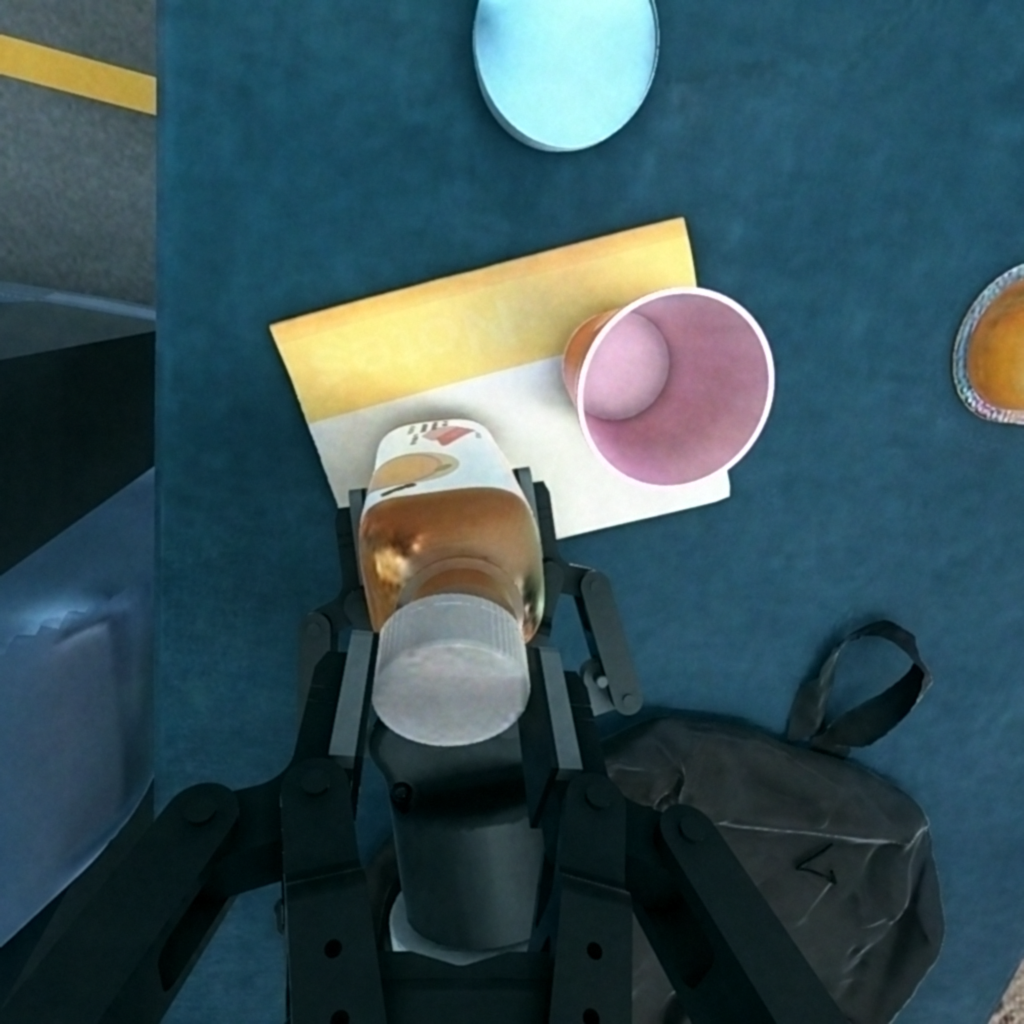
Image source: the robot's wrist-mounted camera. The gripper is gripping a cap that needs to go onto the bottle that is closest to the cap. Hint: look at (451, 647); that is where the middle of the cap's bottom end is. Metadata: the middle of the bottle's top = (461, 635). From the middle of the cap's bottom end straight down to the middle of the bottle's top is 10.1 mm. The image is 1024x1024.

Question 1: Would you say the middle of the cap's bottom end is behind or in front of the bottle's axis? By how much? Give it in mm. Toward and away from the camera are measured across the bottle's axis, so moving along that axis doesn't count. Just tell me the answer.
In front, 2.6 mm
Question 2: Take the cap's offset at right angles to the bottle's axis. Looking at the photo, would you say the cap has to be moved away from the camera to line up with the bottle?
Yes
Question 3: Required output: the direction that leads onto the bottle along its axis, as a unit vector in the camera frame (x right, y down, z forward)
[-0.15, -0.33, 0.93]
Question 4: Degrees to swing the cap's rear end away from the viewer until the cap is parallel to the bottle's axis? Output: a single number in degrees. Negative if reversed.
-15
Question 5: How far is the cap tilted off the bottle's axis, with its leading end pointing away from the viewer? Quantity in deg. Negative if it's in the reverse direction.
-15
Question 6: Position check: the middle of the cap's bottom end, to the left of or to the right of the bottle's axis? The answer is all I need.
Left
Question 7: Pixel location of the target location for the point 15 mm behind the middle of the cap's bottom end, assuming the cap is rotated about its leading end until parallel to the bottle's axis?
(455, 679)
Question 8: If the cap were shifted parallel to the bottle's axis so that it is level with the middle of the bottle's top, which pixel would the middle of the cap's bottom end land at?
(449, 628)
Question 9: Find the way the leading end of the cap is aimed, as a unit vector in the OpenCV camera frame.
[-0.07, -0.57, 0.82]
